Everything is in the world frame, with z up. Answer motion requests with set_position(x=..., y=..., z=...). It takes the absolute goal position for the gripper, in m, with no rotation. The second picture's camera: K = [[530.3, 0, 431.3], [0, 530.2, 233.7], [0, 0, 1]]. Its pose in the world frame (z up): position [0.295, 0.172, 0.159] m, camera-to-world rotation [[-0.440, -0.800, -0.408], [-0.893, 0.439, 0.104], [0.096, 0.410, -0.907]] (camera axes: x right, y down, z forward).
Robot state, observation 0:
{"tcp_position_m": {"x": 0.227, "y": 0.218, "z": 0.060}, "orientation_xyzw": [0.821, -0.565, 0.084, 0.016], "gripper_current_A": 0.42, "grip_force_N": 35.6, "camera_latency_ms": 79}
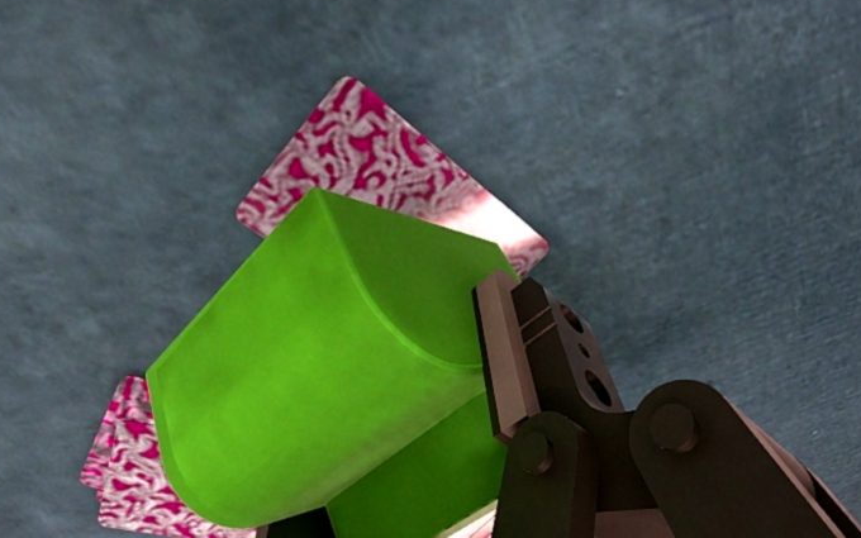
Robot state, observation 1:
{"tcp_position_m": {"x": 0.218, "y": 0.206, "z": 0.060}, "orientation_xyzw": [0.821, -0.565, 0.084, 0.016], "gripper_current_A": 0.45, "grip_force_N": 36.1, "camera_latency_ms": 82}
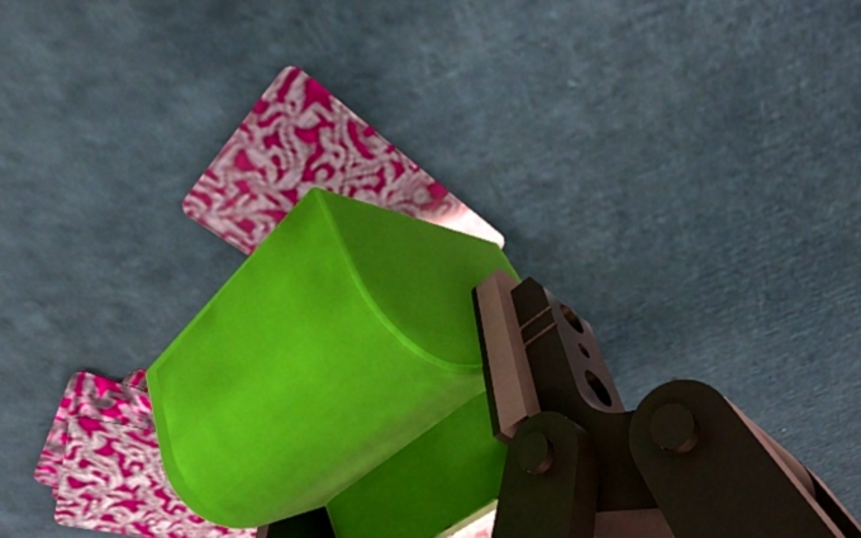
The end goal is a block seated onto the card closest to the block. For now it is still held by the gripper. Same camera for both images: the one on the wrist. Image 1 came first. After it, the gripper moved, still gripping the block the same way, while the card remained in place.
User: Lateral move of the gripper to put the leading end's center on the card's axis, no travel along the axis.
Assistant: set_position(x=0.217, y=0.205, z=0.060)
